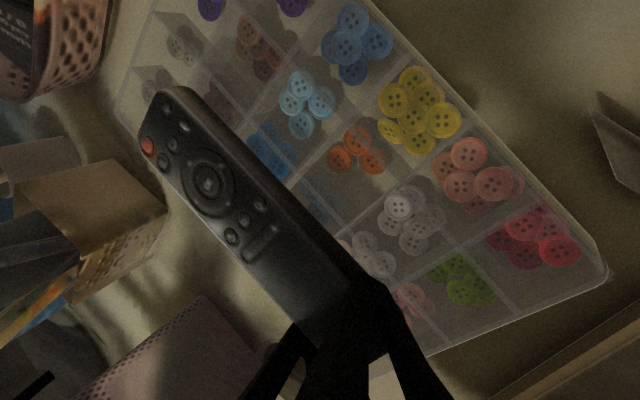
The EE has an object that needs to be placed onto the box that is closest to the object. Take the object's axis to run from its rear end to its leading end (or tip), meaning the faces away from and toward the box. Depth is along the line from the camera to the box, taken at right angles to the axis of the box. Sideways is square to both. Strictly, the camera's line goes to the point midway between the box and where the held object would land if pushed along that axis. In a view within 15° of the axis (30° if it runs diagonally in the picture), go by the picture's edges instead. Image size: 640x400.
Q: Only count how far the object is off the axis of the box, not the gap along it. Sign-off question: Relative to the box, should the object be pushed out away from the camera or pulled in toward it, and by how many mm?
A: In toward the camera, 21.6 mm

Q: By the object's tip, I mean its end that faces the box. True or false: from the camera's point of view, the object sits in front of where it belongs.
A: False

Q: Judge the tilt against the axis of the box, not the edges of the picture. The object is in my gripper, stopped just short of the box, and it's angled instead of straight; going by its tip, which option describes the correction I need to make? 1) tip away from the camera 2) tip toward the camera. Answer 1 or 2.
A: 2

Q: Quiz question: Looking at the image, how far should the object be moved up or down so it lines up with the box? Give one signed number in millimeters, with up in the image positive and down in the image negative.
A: +12.3 mm

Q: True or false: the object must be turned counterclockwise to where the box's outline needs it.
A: False
